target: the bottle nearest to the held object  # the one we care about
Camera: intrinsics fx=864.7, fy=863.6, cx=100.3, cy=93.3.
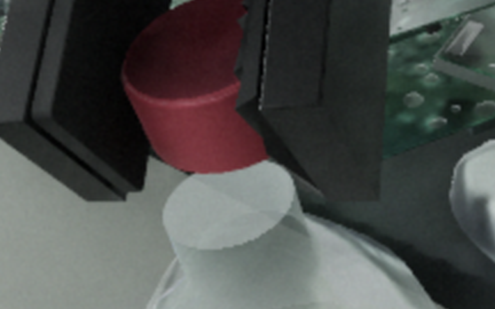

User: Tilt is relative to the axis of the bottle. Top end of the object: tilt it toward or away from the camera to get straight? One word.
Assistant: away

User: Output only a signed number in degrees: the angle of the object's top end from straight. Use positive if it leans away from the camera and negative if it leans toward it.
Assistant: -7

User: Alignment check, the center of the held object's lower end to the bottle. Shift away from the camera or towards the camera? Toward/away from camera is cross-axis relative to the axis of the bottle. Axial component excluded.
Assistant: Away

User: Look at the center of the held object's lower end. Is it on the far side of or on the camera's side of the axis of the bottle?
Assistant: Camera's side

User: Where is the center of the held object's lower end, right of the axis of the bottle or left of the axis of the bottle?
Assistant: Right

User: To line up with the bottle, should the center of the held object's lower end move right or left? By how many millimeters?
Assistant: Left, 5.3 mm

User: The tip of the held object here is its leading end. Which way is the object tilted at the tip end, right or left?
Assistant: Right

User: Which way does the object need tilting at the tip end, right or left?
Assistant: Left
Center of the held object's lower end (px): (233, 115)
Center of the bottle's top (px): (227, 201)
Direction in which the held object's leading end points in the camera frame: [0.38, 0.73, 0.56]
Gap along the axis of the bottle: 18.3 mm
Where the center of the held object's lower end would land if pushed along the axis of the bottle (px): (264, 208)
